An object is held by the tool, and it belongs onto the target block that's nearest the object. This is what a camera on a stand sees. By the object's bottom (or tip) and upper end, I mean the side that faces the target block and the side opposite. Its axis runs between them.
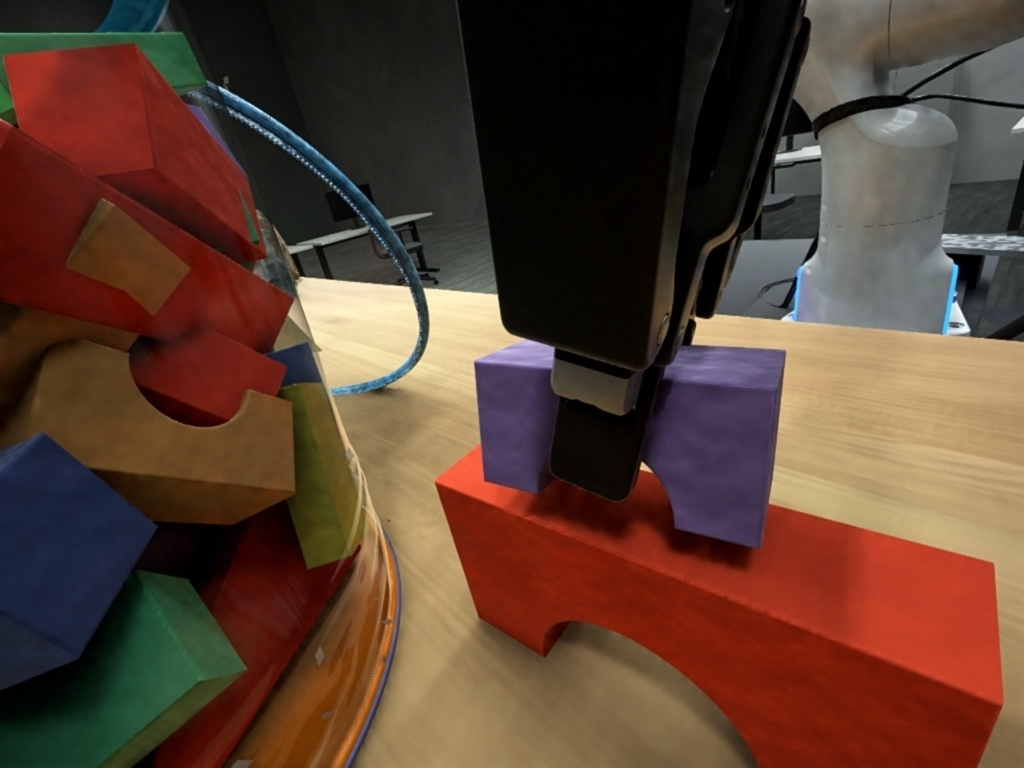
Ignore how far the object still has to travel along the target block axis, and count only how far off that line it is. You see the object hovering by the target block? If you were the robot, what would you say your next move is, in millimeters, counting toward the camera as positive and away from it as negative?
+2 mm
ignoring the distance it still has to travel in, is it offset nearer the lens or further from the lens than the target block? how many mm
further from the lens, 2 mm
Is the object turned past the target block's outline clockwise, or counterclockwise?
counterclockwise
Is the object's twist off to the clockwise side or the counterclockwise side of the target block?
counterclockwise
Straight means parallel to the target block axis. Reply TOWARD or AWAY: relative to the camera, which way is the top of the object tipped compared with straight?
AWAY
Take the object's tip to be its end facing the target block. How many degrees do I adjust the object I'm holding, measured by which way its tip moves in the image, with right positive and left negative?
6°
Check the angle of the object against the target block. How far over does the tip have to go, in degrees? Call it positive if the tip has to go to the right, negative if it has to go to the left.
+6°
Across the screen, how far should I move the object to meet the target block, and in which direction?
5 mm to the right
